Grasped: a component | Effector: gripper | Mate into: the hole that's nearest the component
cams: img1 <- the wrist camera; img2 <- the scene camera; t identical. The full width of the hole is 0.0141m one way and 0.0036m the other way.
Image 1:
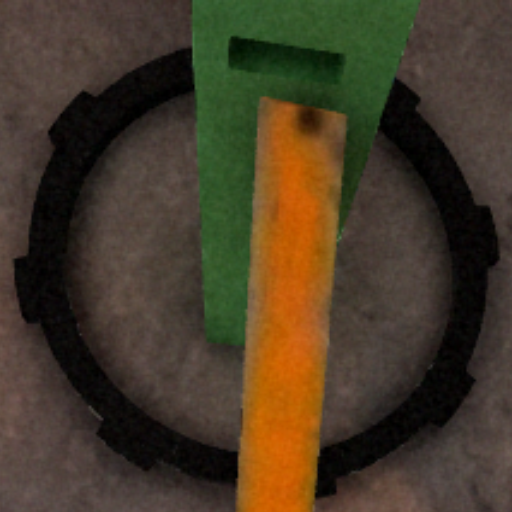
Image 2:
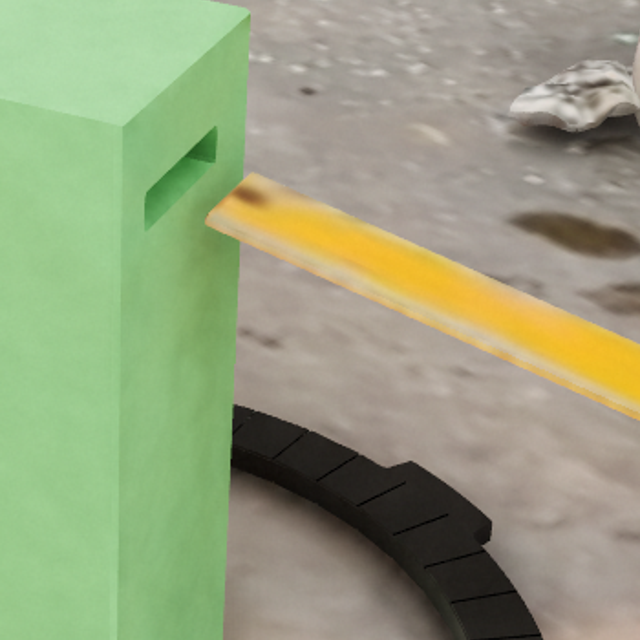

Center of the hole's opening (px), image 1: (286, 61)
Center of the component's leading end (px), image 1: (304, 106)
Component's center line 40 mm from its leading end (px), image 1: (282, 435)
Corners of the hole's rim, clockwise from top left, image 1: (228, 35), (347, 54), (340, 85), (228, 68)
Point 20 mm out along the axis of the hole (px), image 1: (275, 220)
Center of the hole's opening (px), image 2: (181, 177)
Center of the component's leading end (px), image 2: (227, 196)
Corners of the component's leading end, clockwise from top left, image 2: (204, 213), (251, 169), (248, 180), (201, 224)
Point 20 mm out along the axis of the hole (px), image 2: (416, 231)
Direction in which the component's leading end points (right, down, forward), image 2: [-0.90, -0.41, 0.15]
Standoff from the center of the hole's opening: 3 mm
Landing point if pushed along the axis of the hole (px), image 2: (194, 188)
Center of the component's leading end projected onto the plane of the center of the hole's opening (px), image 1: (305, 84)
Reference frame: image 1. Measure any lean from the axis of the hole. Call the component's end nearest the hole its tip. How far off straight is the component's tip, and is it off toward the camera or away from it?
13.1°, toward the camera
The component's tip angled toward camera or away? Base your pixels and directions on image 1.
toward
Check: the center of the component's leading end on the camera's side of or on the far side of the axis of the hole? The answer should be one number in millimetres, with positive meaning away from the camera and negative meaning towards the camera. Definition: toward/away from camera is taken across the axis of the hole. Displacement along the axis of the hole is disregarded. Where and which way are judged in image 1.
3
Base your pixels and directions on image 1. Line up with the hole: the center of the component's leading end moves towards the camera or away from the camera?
Towards
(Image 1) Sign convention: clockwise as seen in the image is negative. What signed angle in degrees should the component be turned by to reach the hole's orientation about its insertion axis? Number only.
7.3
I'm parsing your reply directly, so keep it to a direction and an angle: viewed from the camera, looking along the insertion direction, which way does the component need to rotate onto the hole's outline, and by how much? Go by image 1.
counterclockwise 7.3°
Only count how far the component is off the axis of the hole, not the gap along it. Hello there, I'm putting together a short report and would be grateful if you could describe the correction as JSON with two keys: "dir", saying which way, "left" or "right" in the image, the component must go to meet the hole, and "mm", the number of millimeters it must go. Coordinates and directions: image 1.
{"dir": "left", "mm": 3}
